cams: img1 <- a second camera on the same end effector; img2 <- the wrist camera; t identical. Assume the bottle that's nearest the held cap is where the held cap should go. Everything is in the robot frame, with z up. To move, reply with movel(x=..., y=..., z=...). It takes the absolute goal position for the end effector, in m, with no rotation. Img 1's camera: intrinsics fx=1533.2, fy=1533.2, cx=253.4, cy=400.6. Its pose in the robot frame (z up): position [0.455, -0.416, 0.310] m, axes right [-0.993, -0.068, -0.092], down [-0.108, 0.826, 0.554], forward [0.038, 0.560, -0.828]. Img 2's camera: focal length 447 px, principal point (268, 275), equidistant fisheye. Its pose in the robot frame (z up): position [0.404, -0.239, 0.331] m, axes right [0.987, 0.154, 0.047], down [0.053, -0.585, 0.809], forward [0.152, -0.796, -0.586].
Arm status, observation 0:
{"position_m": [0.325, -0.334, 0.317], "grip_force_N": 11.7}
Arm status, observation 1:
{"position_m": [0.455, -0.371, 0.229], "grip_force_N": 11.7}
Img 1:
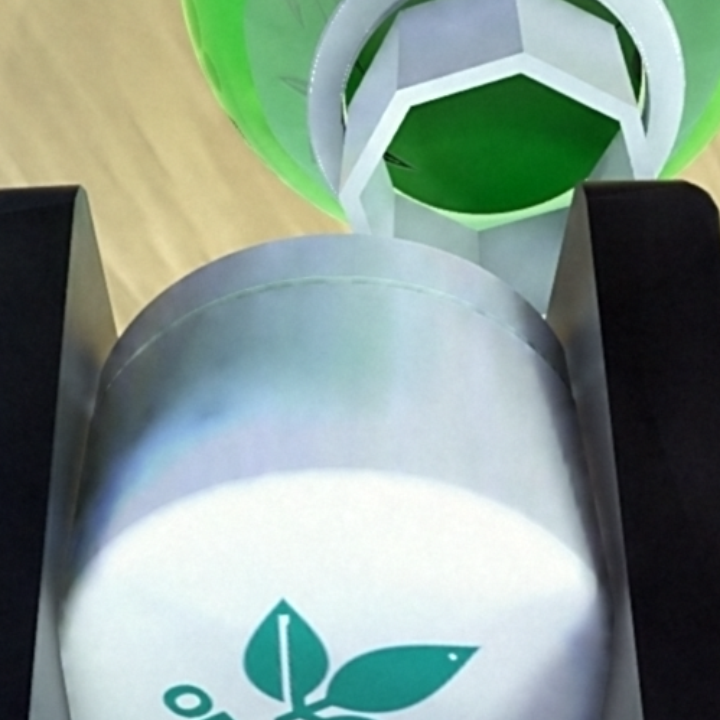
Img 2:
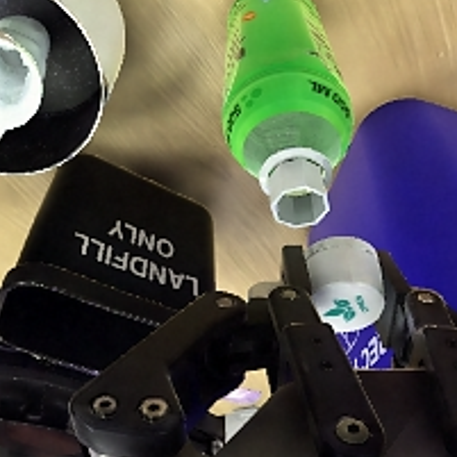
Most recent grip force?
11.7 N
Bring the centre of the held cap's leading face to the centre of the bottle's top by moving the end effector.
movel(x=0.444, y=-0.373, z=0.200)
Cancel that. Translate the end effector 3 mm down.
movel(x=0.455, y=-0.371, z=0.226)
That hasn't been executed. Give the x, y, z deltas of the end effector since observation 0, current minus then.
[0.130, -0.037, -0.088]
